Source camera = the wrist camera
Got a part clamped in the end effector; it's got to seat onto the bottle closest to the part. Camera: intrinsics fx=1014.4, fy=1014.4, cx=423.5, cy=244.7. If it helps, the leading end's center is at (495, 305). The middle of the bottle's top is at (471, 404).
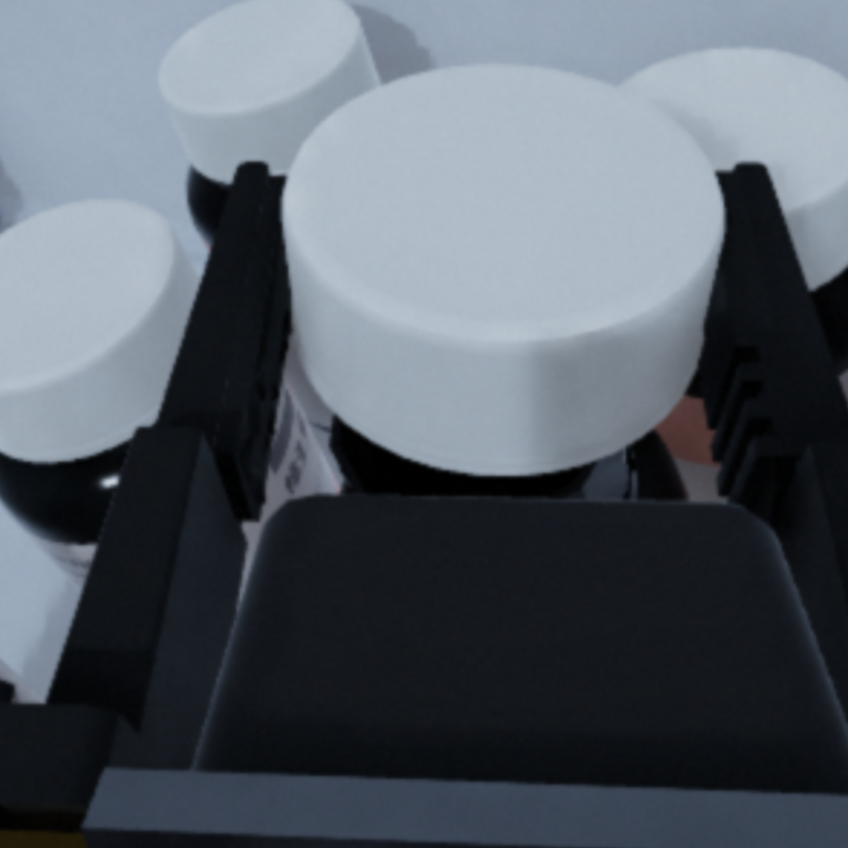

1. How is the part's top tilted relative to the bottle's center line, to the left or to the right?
Right
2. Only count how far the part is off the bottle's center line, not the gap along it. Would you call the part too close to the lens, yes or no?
Yes
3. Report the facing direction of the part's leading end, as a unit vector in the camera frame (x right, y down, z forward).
[0.02, 0.74, 0.67]
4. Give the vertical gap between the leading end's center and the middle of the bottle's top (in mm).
26
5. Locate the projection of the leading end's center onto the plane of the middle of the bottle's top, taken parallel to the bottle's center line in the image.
(528, 434)
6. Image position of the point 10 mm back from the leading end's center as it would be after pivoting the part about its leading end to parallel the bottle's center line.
(480, 246)
